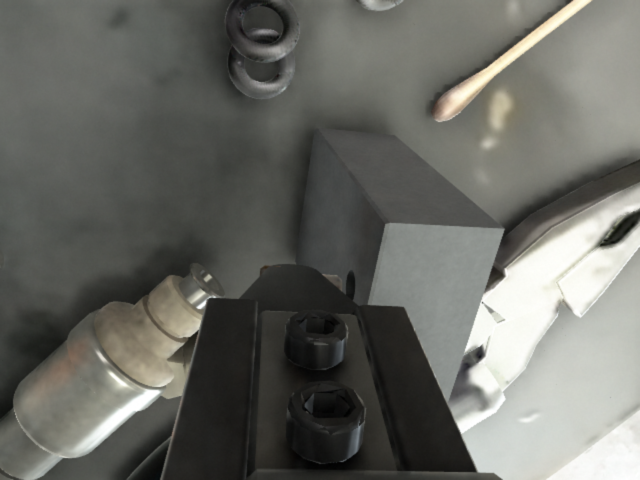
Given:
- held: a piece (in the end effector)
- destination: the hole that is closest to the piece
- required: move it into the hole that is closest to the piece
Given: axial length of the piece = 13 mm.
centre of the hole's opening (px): [350, 286]
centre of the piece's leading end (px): [341, 287]
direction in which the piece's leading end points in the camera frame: [1.00, 0.04, 0.05]
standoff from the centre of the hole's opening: 2.8 mm
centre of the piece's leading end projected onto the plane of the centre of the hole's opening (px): [358, 288]
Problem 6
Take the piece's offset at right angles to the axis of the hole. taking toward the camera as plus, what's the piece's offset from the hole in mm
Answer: +4.0 mm
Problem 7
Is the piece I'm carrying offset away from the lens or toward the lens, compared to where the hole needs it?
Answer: It's offset toward the lens.
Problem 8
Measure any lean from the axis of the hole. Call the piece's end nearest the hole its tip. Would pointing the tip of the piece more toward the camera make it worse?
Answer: Yes
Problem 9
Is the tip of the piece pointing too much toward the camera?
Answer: Yes
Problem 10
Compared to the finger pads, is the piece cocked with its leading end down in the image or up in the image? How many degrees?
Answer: Hard to tell from this view: somewhere between 34 degrees up and 42 degrees down. A closer look or another angle would help.
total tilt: 12 degrees
